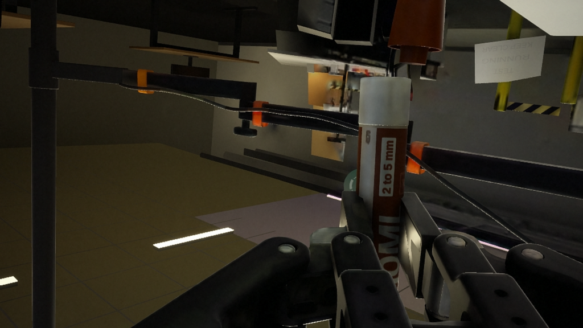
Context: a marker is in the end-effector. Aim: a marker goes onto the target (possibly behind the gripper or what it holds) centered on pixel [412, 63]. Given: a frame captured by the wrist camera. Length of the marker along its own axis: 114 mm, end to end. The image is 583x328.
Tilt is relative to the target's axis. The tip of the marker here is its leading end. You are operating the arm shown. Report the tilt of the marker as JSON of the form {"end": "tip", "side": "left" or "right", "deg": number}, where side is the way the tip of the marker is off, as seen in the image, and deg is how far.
{"end": "tip", "side": "left", "deg": 5}
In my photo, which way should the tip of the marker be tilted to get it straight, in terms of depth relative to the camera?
Toward the camera
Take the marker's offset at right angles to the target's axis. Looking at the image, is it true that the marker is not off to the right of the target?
Yes
